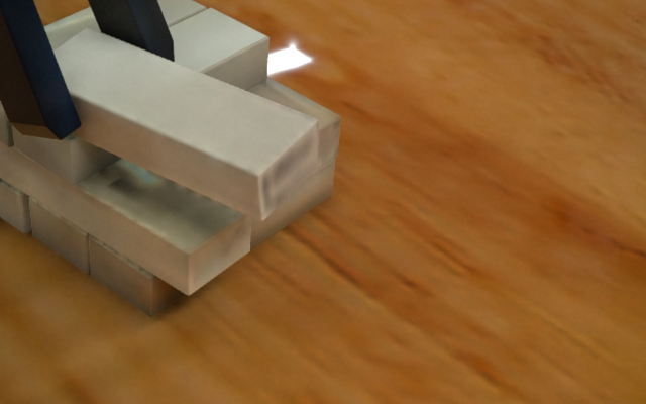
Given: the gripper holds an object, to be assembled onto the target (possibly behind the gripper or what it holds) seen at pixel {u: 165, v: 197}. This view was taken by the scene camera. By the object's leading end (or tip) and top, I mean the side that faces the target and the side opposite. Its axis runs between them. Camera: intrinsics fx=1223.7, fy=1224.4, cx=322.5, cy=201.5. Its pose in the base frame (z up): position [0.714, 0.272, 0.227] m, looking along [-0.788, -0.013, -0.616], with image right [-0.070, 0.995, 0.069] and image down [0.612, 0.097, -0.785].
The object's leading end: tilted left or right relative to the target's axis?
right
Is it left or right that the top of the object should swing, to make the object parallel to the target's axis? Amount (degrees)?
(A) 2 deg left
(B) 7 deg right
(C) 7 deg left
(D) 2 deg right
B
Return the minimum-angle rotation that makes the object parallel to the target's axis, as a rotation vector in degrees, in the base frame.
[-6, -4, 0]
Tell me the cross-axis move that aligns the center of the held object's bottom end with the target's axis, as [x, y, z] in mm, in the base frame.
[1.0, -2.0, 0.0]
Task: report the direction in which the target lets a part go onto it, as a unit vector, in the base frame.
[0.00, 0.00, -1.00]
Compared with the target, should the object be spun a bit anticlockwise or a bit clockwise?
clockwise
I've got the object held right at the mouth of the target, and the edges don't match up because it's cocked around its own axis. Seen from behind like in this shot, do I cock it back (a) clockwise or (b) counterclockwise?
a
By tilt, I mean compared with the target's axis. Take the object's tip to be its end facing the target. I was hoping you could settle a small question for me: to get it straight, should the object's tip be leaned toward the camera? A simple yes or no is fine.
Yes
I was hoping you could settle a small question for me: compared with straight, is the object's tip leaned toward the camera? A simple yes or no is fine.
No
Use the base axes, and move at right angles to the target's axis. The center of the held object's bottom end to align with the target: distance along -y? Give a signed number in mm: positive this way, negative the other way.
+2.0
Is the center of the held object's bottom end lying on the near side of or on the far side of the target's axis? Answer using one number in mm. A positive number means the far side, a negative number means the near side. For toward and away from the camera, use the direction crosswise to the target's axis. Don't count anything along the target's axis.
+0.7
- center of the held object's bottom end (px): (172, 141)
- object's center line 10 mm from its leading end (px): (167, 109)
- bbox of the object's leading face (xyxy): [32, 71, 322, 223]
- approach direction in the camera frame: [-0.07, 0.78, 0.62]
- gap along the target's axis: 17.3 mm
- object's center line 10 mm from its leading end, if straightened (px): (172, 108)
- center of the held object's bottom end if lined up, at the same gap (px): (164, 143)
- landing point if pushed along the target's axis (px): (173, 195)
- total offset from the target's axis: 2.2 mm
